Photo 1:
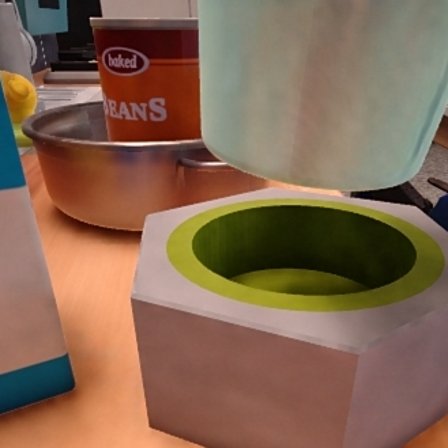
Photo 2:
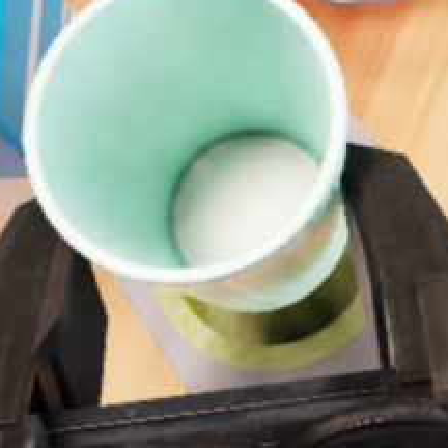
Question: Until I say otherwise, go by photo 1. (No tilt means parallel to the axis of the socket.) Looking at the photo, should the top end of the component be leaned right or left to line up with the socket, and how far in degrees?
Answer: Left, 6°
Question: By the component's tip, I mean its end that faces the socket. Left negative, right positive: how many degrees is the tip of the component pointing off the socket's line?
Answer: -6°
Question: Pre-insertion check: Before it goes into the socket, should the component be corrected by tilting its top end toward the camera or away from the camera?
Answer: Its top end should be tilted 3° away from the camera.
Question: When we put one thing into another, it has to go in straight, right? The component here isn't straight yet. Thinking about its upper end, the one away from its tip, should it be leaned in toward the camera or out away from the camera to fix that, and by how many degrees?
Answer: Out away from the camera, 3 degrees.
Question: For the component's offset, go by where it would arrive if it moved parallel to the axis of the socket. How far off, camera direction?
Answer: 0.8 mm too far from the camera.
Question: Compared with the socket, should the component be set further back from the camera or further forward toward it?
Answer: Further forward
